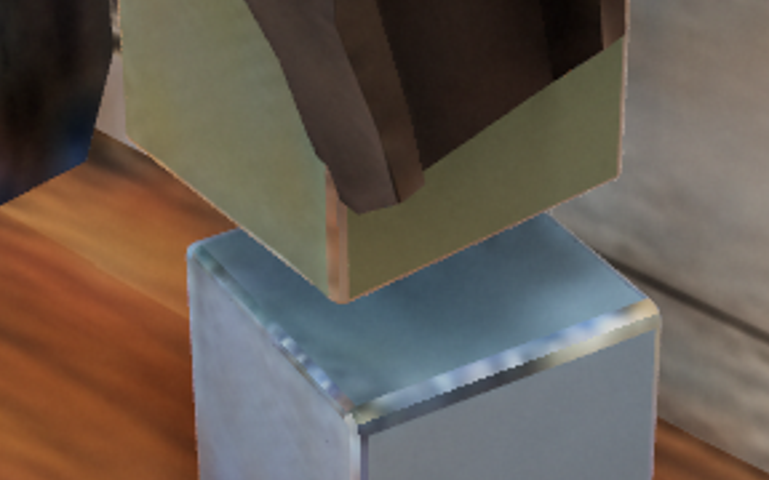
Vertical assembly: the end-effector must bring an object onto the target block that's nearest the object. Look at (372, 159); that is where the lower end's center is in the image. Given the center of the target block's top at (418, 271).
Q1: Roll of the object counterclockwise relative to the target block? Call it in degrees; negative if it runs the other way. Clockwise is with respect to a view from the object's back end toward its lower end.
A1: 7
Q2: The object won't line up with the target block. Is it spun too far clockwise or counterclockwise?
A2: It's spun 7° too far counterclockwise.
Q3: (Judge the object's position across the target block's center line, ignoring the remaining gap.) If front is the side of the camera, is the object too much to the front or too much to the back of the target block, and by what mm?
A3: Too much to the back, 2 mm.
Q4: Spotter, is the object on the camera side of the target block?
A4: No
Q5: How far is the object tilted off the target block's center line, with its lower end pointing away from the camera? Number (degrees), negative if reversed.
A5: 1
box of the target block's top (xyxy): [179, 140, 668, 423]
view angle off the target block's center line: 55°
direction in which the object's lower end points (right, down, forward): [0.04, 0.83, 0.55]
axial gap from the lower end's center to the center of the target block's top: 10 mm
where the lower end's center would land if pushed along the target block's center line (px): (373, 259)
